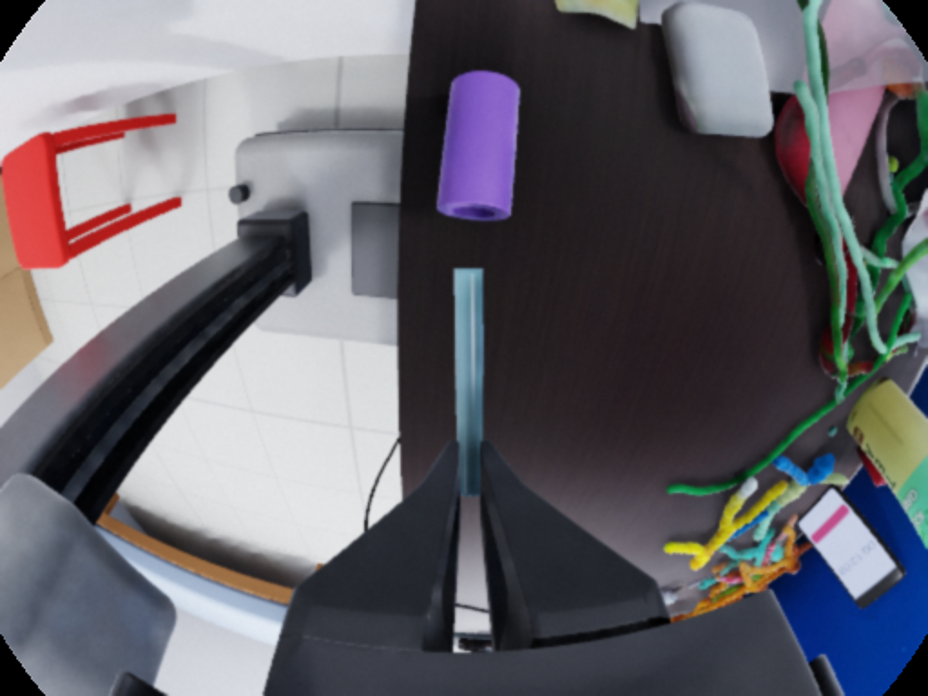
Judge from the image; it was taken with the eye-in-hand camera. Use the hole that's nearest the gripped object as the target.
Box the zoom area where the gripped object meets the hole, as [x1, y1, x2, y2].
[370, 150, 580, 360]
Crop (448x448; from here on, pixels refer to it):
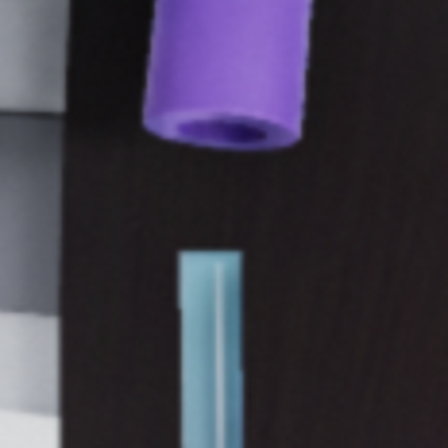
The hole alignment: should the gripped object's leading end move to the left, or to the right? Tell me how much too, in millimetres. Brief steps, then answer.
Leading end at (210, 252), hole at (221, 132)
Gap along the axis ≈ 15.7 mm
Pushed straight in, it lands at (221, 132)
Its miss has a component of 0.4 px to the right
Scale that way ≈ 7.83 px/mm
Offset = 0.4 / 7.83 = 0.1 mm
=> left, 0.1 mm
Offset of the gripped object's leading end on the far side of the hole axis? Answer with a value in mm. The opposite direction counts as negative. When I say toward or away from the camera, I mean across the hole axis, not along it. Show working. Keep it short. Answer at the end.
Leading end at (210, 252), hole at (221, 132)
Gap along the axis ≈ 15.7 mm
Pushed straight in, it lands at (221, 132)
Its miss has a component of 0.8 px further from the camera
Scale that way ≈ 1.75 px/mm
Offset = 0.8 / 1.75 = 0.5 mm
=> 0.5
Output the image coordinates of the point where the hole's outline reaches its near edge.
(222, 121)
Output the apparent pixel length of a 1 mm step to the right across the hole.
7.8
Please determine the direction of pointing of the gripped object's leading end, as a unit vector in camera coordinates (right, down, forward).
[-0.01, -0.98, -0.20]
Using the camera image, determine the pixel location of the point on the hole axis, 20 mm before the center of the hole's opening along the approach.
(207, 285)
